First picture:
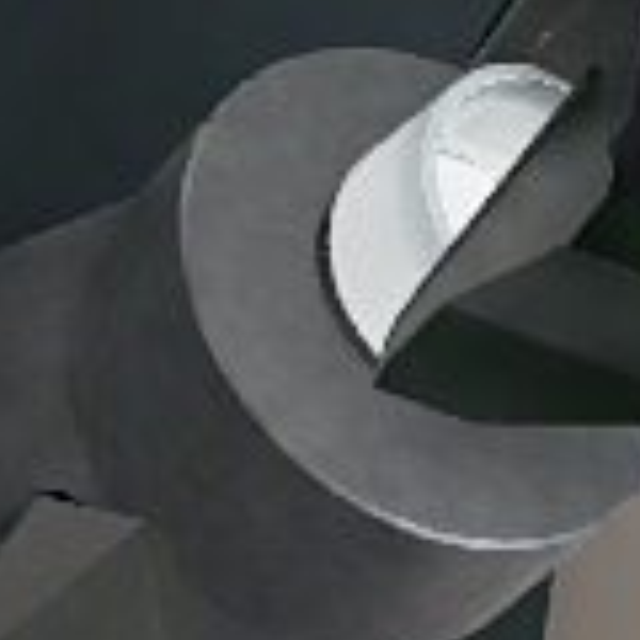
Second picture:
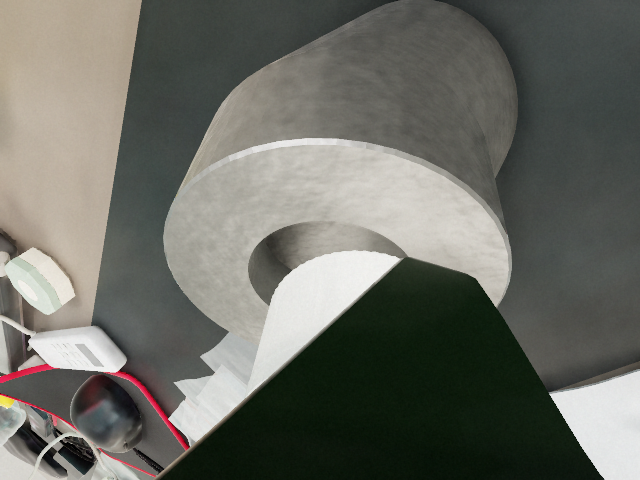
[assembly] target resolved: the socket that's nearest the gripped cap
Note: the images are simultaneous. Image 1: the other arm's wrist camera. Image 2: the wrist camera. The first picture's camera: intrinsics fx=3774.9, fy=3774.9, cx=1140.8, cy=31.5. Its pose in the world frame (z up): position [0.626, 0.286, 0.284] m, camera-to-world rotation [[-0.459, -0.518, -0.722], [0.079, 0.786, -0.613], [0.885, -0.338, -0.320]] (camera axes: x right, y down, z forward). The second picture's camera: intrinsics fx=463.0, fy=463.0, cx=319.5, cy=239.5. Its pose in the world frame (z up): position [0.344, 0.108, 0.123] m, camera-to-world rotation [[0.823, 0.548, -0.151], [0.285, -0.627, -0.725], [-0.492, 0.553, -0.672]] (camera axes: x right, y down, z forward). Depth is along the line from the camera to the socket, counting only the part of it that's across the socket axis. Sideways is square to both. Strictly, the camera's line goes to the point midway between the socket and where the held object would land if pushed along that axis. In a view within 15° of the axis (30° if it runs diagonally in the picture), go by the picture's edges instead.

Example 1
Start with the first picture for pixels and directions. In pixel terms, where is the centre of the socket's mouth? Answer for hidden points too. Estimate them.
[443, 288]
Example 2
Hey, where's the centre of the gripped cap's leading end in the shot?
[447, 273]
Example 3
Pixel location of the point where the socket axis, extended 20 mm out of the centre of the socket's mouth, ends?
[535, 201]
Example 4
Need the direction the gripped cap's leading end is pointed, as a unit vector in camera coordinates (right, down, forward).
[-0.64, 0.43, 0.64]
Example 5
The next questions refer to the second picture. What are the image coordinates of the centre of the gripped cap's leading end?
[359, 314]
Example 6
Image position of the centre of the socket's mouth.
[331, 282]
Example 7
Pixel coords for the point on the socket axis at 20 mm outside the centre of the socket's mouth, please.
[320, 380]
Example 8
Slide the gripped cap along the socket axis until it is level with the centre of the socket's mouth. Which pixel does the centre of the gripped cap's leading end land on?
[362, 274]
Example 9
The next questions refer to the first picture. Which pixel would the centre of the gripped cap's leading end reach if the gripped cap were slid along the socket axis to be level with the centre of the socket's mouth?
[406, 311]
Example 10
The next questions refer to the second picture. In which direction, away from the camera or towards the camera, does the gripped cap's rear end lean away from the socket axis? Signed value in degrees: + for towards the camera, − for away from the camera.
6
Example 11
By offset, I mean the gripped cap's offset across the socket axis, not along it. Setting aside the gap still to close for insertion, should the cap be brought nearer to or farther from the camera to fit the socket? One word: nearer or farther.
farther
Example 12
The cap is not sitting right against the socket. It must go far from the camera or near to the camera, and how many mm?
Far from the camera, by 3.3 mm.
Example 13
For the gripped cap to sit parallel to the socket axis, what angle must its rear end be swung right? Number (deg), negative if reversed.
0
